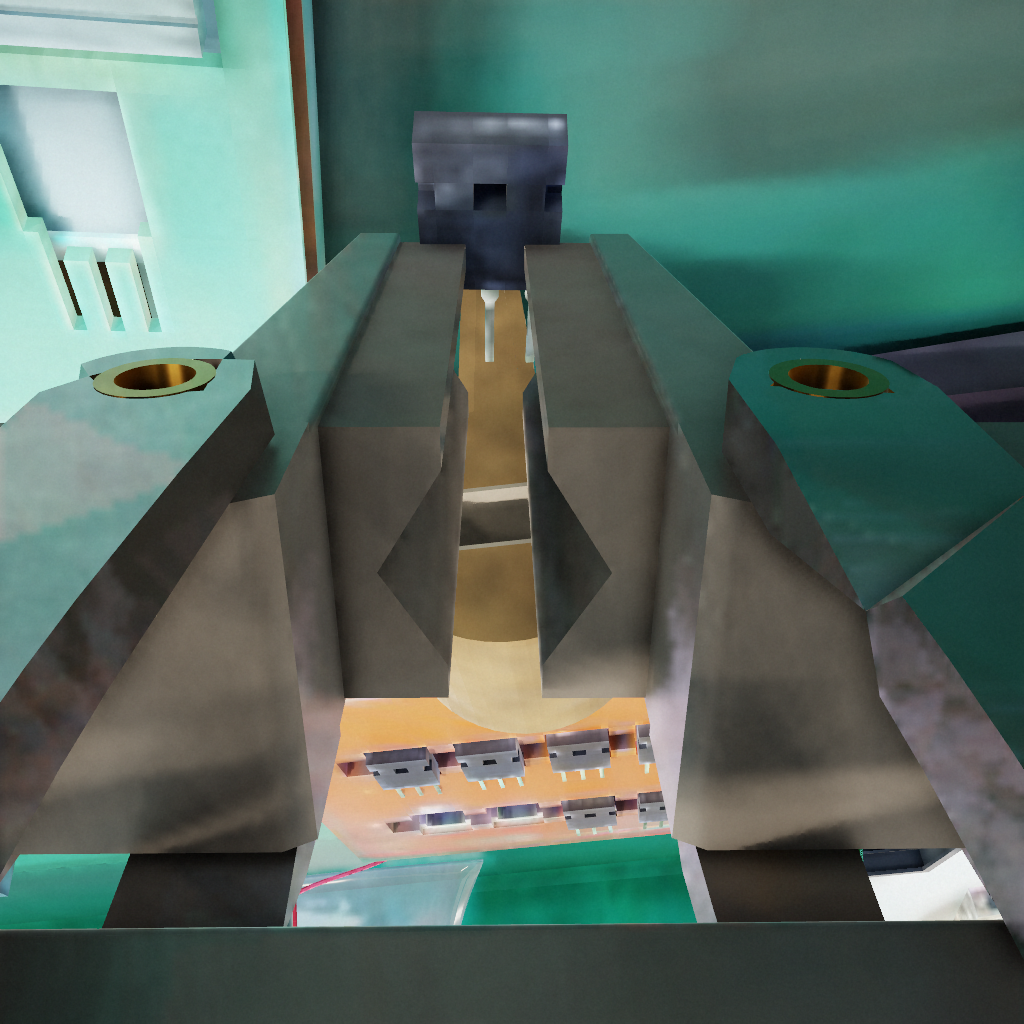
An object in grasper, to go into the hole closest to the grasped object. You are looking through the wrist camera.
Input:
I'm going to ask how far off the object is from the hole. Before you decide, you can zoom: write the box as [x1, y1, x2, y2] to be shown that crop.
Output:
[180, 60, 780, 660]
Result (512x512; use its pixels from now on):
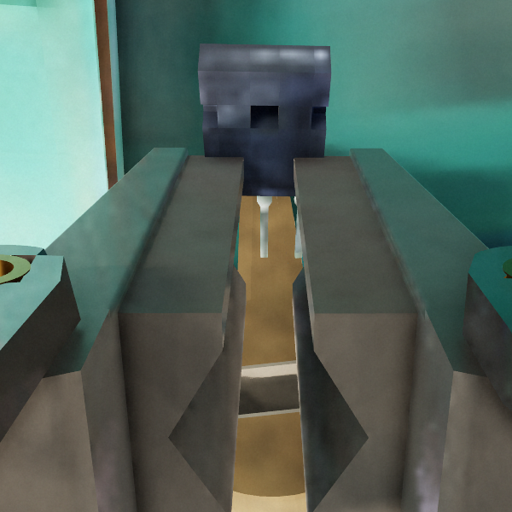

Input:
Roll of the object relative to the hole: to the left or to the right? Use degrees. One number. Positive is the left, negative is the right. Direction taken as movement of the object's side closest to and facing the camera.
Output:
4

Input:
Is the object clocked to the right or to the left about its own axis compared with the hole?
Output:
left

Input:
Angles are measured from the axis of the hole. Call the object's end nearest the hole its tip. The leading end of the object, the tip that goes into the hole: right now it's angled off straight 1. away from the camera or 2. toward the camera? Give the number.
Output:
1

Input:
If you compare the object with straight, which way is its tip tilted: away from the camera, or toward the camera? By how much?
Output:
Away from the camera, 4 degrees

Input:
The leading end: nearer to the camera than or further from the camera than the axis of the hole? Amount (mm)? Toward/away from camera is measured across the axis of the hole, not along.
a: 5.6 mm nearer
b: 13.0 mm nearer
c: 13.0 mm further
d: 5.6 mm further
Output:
c

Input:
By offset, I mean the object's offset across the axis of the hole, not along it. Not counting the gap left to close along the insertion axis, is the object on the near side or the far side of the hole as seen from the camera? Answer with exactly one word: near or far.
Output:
far

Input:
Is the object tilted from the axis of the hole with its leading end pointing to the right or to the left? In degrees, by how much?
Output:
left, 7°

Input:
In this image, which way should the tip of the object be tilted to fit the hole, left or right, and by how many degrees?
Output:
Right, 7 degrees
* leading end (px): (264, 256)
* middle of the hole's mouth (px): (278, 387)
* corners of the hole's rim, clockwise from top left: (219, 371), (334, 359), (339, 404), (220, 416)
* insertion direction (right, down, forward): [0.10, 0.55, 0.83]
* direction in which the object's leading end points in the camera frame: [-0.02, 0.51, 0.86]
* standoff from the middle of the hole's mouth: 18.4 mm
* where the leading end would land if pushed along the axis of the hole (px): (276, 326)
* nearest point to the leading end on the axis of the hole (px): (265, 321)
